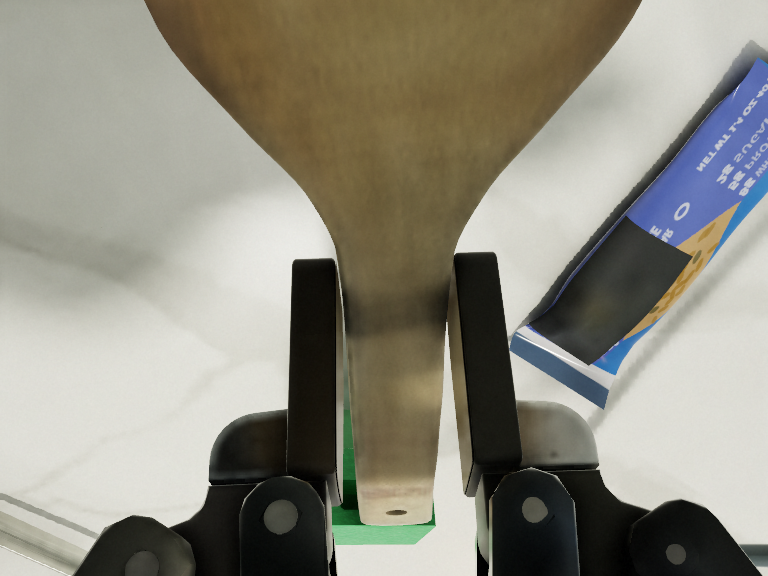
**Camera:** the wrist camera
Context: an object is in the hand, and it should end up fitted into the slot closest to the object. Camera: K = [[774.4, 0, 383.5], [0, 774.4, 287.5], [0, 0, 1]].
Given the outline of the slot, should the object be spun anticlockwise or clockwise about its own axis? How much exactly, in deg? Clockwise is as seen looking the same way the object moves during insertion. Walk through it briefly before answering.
Across its leading end, its midline runs from (371, 515) to (421, 513)
Matched to the slot, that would run from (371, 515) to (421, 512)
So it's rolled about 2° clockwise
Answer: Anticlockwise, 2°

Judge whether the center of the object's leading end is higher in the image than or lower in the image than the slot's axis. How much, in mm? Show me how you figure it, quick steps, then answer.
Leading end at (396, 514), slot at (376, 494)
Gap along the axis ≈ 1.1 mm
Pushed straight in, it lands at (396, 515)
Its miss has a component of 18.6 px toward the bottom of the picture
Scale that way ≈ 2.76 px/mm
Offset = 18.6 / 2.76 = 6.7 mm
Answer: Lower, 6.7 mm

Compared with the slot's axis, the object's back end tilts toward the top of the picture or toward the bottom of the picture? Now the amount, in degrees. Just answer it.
Down, 1°

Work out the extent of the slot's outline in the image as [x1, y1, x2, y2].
[338, 479, 414, 510]

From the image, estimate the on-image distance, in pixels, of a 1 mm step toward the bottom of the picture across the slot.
2.7

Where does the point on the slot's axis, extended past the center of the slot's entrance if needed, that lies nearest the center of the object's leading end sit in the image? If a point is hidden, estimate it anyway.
(377, 494)

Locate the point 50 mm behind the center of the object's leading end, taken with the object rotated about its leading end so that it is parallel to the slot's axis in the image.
(439, 469)
